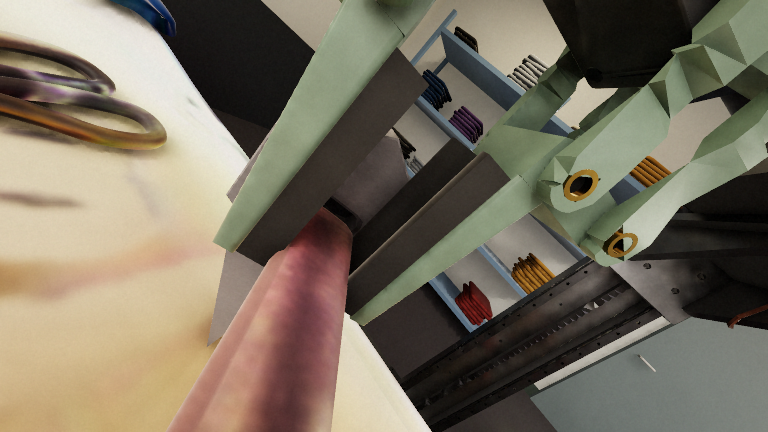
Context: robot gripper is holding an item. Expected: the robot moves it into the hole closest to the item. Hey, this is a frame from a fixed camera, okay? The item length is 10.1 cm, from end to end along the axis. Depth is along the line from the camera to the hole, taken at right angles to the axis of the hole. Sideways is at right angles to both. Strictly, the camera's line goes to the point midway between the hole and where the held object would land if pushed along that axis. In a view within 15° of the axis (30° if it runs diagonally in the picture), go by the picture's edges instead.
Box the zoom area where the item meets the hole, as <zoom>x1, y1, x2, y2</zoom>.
<zoom>120, 72, 480, 432</zoom>
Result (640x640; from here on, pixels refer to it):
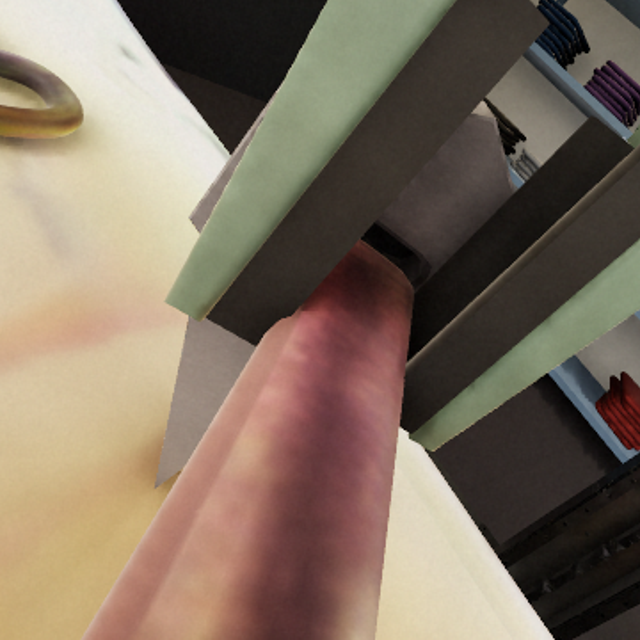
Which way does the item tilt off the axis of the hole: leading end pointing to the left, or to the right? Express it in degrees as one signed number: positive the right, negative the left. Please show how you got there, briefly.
Leading end at (366, 262)
50 mm back along its center line: (272, 556)
If it were straight, that would be at (271, 555)
The difference has a component of 1.1 px to the right
At about 12.8 px/mm, that's 1.1 / 12.8 = 0.1 mm
Its back end leans asin(0.1 / 50) = 0° that way
Final answer: 0
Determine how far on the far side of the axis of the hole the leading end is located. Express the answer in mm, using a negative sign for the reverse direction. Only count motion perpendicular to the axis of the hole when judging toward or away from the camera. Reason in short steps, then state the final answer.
Leading end at (366, 262), hole at (373, 251)
Gap along the axis ≈ 0.3 mm
Pushed straight in, it lands at (366, 261)
Its miss has a component of 11.9 px further from the camera
Scale that way ≈ 4.7 px/mm
Offset = 11.9 / 4.7 = 2.5 mm
Final answer: +2.5
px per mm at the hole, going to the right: 5.5
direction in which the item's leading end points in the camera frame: [-0.06, -0.46, 0.88]
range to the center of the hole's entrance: 8.0 cm
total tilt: 0 degrees
